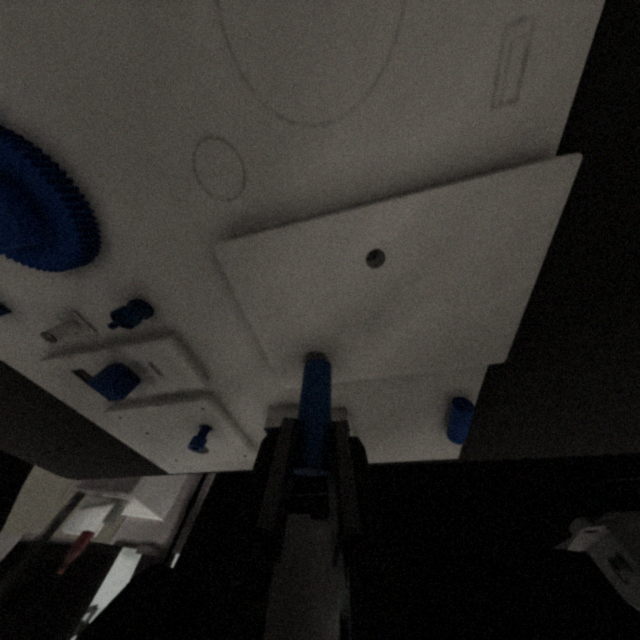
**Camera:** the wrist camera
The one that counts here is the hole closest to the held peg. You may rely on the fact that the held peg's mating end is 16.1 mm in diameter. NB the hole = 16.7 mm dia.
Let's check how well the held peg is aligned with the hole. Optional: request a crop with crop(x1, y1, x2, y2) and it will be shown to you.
crop(220, 310, 420, 510)
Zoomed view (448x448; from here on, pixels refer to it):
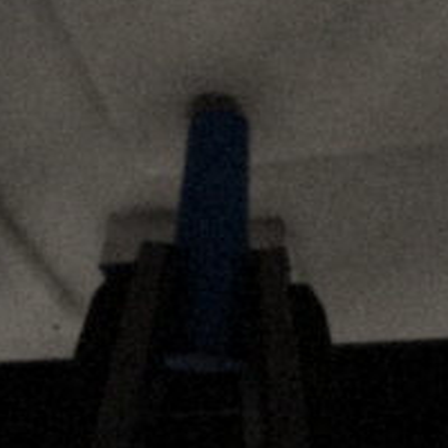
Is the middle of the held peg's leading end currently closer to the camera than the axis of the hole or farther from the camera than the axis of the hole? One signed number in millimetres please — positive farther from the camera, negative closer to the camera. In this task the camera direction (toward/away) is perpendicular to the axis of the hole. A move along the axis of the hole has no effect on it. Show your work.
Leading end at (219, 124), hole at (214, 114)
Gap along the axis ≈ 12.2 mm
Pushed straight in, it lands at (221, 93)
Its miss has a component of 21.6 px closer to the camera
Scale that way ≈ 2.55 px/mm
Offset = 21.6 / 2.55 = 8.5 mm
Final answer: -8.5
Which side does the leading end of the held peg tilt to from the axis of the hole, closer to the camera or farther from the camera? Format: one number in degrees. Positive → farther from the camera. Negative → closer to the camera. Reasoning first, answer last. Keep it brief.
Leading end at (219, 124)
30 mm back along its center line: (211, 245)
If it were straight, that would be at (212, 232)
The difference has a component of 14.6 px farther from the camera
At about 2.79 px/mm, that's 14.6 / 2.79 = 5.2 mm
Its tail end leans asin(5.2 / 30) = 10° that way, so its leading end points closer to the camera
Final answer: -10
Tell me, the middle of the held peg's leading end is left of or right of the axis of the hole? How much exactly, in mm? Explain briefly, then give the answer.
Leading end at (219, 124), hole at (214, 114)
Gap along the axis ≈ 12.2 mm
Pushed straight in, it lands at (221, 93)
Its miss has a component of 5.9 px right
Scale that way ≈ 3.42 px/mm
Offset = 5.9 / 3.42 = 1.7 mm
Final answer: right, 1.7 mm
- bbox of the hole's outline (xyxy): [185, 93, 242, 134]
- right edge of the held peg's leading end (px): (249, 126)
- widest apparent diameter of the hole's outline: 56 px
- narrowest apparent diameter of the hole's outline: 41 px
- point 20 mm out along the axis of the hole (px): (209, 169)
